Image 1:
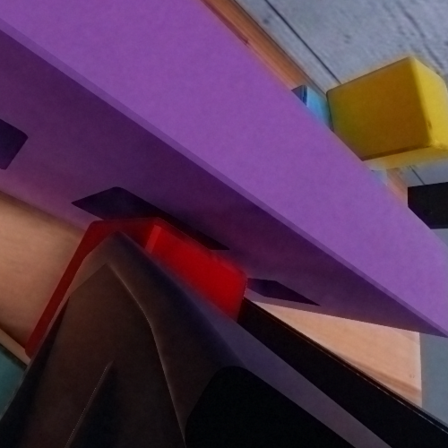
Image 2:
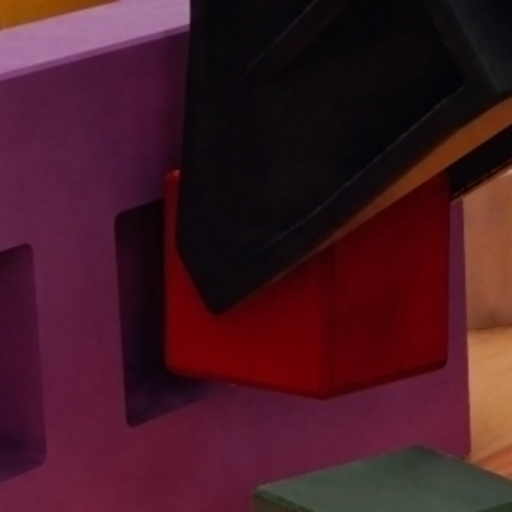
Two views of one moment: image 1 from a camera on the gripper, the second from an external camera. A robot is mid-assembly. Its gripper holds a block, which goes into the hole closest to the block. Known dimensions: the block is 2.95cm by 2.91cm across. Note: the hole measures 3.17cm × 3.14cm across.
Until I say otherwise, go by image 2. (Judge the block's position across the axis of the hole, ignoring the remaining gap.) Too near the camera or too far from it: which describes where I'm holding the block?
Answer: Too far from it.
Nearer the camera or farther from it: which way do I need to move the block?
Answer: Nearer the camera.
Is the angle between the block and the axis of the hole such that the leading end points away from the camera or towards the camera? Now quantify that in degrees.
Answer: Away, 2°
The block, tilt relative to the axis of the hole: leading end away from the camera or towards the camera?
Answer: Away
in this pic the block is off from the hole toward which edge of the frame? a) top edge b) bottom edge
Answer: a
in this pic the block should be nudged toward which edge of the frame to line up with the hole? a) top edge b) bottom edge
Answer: b
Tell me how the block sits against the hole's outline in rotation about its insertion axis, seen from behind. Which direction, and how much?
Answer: Clockwise, 5 degrees
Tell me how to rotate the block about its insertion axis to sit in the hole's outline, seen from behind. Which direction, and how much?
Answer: Counterclockwise, 5 degrees
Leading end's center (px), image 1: [167, 244]
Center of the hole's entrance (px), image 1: [145, 224]
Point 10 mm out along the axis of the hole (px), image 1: [129, 264]
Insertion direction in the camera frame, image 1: [0.31, -0.83, 0.47]
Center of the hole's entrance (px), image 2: [188, 297]
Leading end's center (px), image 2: [225, 259]
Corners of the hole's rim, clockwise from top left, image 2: [113, 214], [248, 169], [259, 375], [126, 430]
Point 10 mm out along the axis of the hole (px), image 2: [243, 305]
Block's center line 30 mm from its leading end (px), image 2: [392, 282]
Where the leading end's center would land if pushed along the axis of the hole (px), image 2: [208, 257]
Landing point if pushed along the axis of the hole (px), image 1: [171, 232]
